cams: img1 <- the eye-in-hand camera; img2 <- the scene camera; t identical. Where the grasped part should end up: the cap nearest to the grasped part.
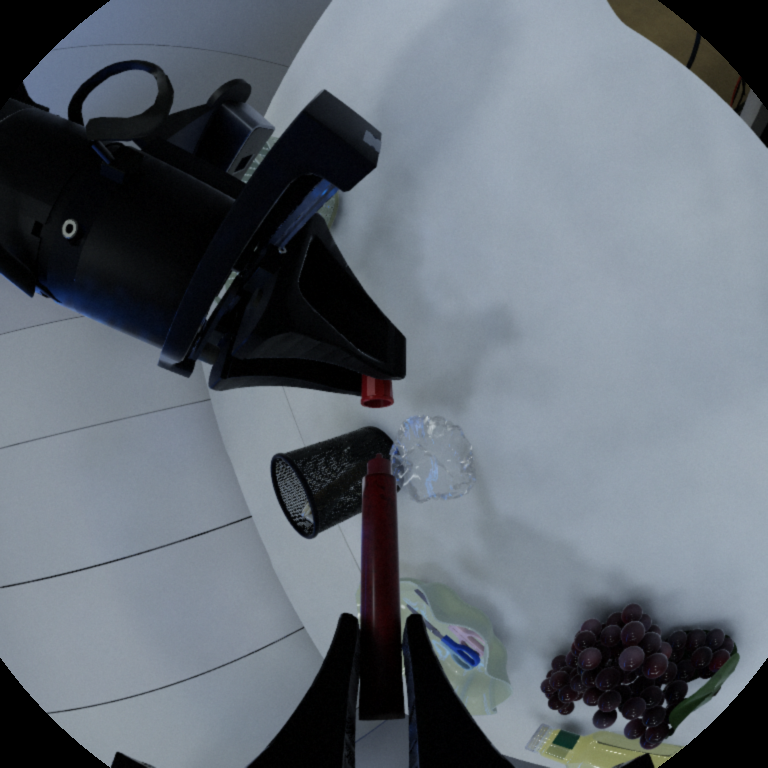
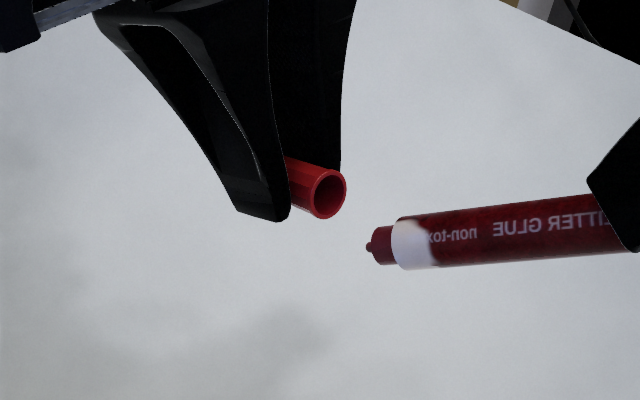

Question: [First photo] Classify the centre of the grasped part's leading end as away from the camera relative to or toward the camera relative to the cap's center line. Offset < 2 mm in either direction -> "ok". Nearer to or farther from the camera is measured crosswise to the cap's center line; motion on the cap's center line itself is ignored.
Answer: away
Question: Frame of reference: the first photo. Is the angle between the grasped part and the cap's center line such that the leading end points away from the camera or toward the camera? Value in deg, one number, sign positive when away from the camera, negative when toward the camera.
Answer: 22
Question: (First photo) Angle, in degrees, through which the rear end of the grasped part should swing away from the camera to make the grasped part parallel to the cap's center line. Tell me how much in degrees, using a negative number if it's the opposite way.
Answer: 22
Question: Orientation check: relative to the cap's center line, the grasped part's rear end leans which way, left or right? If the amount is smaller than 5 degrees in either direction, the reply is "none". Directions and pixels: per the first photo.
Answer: none
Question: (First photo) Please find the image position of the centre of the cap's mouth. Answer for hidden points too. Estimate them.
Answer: [377, 403]
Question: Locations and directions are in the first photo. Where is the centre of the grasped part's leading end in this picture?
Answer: [379, 453]
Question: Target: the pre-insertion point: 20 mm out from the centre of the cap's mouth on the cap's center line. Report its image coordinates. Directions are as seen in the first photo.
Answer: [378, 449]
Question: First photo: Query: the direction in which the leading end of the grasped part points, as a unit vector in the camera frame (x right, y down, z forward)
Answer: [-0.01, -0.74, 0.68]
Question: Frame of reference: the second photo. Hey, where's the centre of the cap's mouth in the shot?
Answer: [328, 195]
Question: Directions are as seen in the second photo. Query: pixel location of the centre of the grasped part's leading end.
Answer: [366, 247]
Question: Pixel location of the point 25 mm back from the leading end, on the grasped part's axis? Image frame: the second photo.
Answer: [444, 239]
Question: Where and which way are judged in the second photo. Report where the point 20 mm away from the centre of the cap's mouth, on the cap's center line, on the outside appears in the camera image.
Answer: [379, 214]
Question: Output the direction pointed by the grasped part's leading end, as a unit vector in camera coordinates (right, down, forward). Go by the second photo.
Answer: [-0.77, 0.11, 0.62]
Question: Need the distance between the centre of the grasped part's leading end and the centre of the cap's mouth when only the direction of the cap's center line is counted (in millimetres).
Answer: 20.4 mm
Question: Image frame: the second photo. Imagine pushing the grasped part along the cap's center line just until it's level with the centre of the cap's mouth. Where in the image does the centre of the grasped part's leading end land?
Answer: [315, 226]
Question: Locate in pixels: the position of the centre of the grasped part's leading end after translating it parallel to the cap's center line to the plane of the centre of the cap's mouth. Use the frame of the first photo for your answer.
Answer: [377, 409]
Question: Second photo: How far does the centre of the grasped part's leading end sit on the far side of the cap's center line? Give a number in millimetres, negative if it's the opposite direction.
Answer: -0.6
